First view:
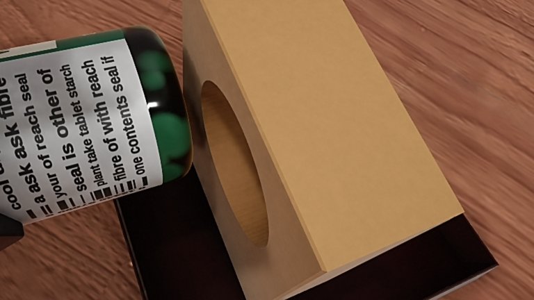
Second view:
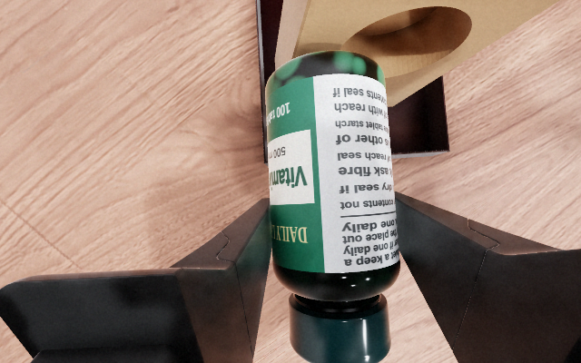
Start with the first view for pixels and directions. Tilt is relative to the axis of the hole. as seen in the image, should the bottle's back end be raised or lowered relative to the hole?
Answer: it should be lowered.
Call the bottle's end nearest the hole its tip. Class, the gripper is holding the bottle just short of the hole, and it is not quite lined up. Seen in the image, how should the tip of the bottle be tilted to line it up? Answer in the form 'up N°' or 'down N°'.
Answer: up 2°
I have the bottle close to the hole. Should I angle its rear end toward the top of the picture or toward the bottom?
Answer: Bottom
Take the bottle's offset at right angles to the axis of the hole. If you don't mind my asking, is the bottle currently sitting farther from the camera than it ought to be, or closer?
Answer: farther
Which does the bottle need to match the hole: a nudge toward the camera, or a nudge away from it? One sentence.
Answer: It needs a nudge toward the camera.
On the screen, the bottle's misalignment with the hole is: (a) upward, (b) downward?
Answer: (a) upward
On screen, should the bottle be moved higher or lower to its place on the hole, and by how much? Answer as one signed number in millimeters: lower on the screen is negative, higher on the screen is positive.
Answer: -23.9 mm
